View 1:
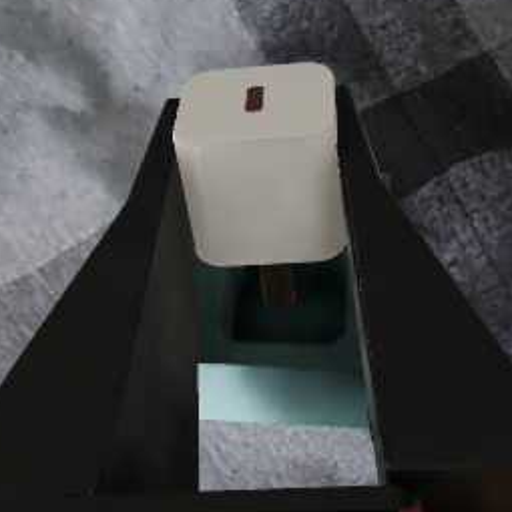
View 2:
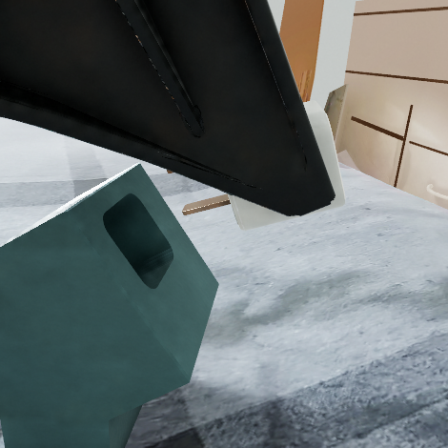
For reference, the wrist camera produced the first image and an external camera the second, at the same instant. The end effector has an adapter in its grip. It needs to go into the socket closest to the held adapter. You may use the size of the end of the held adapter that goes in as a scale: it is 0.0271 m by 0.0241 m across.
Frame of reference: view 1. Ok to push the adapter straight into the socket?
Not yet. Swing the adapter's tail end 14° nearer to the camera, pivoting on its leading end. Turn it 4° clockwise, as seen from its tail end. Move the adapter 8.1 mm further from the camera. Then guide it straight in.
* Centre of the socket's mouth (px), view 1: [284, 293]
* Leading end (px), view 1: [280, 281]
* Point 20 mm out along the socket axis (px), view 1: [275, 242]
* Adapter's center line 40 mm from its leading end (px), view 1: [257, 120]
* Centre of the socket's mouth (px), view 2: [142, 238]
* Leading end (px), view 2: [176, 190]
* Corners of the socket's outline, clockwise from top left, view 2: [97, 218], [133, 189], [176, 253], [152, 295]
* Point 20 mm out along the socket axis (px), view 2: [199, 208]
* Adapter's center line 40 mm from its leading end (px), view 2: [314, 154]
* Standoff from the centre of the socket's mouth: 17.4 mm
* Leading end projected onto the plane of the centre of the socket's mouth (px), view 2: [124, 217]
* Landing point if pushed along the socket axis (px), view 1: [288, 324]
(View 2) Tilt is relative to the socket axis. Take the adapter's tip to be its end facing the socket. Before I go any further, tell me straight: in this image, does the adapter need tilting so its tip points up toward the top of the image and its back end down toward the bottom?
No
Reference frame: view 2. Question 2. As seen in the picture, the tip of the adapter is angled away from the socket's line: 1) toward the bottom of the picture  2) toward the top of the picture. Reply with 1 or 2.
2
